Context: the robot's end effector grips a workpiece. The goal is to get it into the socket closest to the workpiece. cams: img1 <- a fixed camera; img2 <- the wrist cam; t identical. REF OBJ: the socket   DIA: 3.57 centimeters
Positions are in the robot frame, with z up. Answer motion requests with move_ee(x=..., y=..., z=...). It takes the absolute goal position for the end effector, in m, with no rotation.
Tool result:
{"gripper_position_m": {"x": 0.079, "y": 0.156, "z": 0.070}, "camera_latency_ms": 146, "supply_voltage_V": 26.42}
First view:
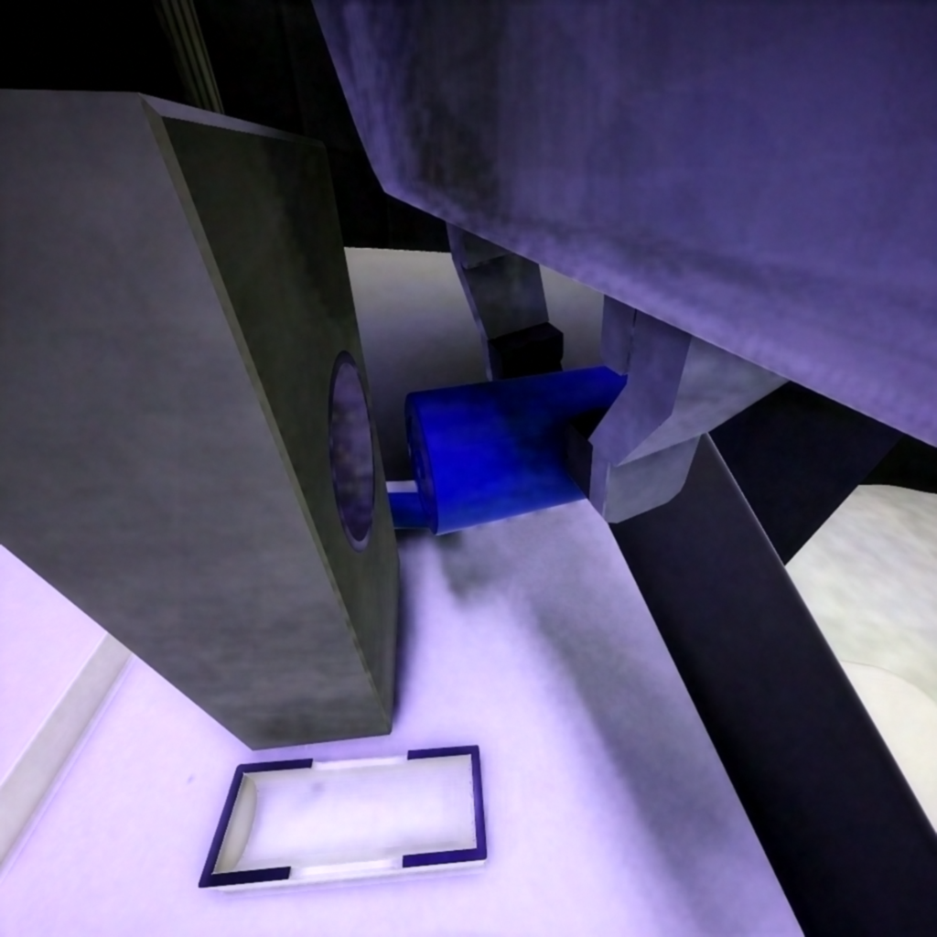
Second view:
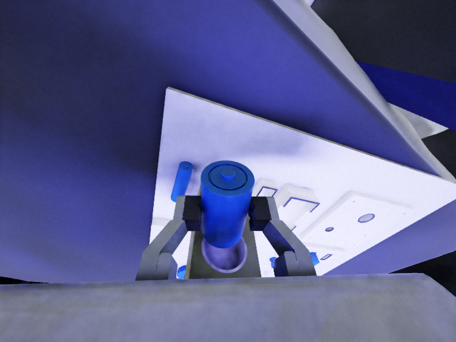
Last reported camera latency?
146 ms
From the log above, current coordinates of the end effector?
{"x": 0.079, "y": 0.156, "z": 0.070}
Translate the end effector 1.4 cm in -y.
move_ee(x=0.079, y=0.142, z=0.070)
